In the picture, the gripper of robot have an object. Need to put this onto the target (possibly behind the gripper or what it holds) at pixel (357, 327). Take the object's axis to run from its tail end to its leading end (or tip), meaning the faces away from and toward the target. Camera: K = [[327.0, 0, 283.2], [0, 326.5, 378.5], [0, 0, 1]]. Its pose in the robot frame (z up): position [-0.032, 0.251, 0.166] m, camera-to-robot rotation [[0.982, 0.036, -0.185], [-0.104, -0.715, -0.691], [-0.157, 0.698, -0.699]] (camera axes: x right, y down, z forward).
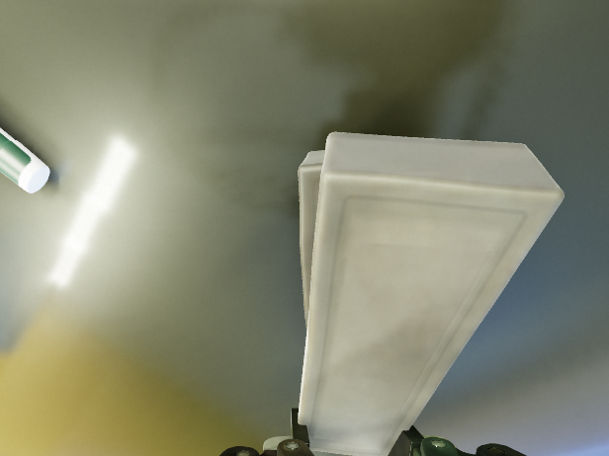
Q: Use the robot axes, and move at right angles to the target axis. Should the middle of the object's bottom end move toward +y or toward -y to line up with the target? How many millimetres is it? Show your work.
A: Move to the right ≈ -4.1 mm, along [1.00, 0.08, 0.00]
Move further from the camera ≈ 11.4 mm, along [0.08, -1.00, 0.00]
y: -4.1 × 0.08 + 11.4 × -1.0 = -11.7 mm
Answer: 11.7 mm -y
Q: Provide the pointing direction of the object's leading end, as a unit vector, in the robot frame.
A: [-0.03, 0.14, -0.99]
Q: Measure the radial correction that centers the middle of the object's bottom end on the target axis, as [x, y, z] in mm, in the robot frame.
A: [-3.2, -11.7, 0.0]
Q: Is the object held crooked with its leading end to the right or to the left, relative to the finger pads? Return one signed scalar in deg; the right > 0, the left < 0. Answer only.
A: 7
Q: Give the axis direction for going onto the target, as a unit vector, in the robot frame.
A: [0.00, 0.00, -1.00]
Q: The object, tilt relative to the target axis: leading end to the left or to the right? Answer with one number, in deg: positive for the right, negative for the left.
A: -1
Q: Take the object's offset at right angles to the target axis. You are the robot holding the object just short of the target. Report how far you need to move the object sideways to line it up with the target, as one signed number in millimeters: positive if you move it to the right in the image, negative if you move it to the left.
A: -4.1 mm
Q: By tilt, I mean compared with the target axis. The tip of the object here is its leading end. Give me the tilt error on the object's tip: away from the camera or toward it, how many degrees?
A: Toward the camera, 8°
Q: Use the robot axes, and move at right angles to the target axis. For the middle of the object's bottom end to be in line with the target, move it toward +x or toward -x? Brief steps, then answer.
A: Move to the right ≈ -4.1 mm, along [1.00, 0.08, 0.00]
Move further from the camera ≈ 11.4 mm, along [0.08, -1.00, 0.00]
x: -4.1 × 1.0 + 11.4 × 0.08 = -3.2 mm
Answer: -x
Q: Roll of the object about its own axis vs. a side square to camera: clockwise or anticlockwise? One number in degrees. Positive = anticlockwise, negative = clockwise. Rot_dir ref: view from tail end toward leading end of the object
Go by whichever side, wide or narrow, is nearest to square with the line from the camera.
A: -15
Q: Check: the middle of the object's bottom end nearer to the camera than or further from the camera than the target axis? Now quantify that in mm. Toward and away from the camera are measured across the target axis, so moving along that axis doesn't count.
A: 11.4 mm nearer
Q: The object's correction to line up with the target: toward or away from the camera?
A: Away
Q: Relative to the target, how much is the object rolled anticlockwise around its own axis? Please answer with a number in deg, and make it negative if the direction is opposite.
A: -8
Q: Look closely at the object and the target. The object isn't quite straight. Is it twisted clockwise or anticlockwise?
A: clockwise
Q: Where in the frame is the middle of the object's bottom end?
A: (367, 327)
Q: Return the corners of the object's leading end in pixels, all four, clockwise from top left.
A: (327, 129), (528, 141), (385, 415), (299, 407)
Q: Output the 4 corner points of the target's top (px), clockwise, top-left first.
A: (293, 166), (450, 153), (394, 420), (311, 415)
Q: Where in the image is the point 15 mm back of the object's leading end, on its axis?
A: (369, 355)
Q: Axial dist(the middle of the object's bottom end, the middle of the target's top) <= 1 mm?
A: no
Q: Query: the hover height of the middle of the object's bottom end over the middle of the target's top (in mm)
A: 16.3
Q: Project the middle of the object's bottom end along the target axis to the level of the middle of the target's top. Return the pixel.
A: (366, 305)
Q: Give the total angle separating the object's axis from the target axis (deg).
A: 8
